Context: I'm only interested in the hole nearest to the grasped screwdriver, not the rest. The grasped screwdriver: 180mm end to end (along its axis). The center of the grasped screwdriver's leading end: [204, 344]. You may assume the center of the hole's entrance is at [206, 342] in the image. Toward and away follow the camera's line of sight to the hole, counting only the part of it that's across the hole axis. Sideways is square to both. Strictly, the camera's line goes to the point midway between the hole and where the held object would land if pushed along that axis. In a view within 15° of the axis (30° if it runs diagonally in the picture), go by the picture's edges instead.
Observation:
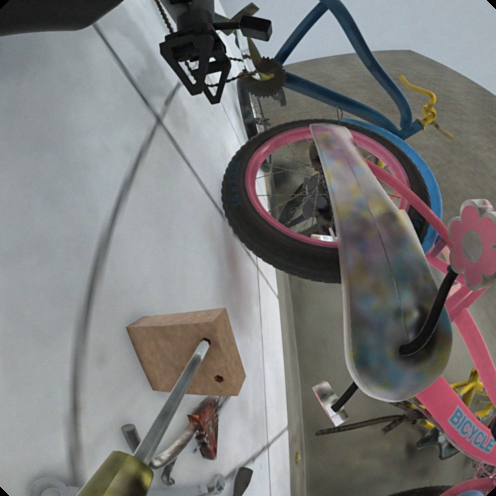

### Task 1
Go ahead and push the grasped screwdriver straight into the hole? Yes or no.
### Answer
No. Tilt the grasped screwdriver's rear end 7 degrees left and 8 degrees to the far side, pivoting on its leading end. Then push it straight in.
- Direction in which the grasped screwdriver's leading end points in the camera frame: [0.06, -0.09, 0.99]
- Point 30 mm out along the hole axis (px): [185, 366]
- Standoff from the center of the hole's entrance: 2.9 mm
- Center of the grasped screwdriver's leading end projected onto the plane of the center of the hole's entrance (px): [206, 342]
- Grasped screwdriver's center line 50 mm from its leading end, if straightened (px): [166, 390]
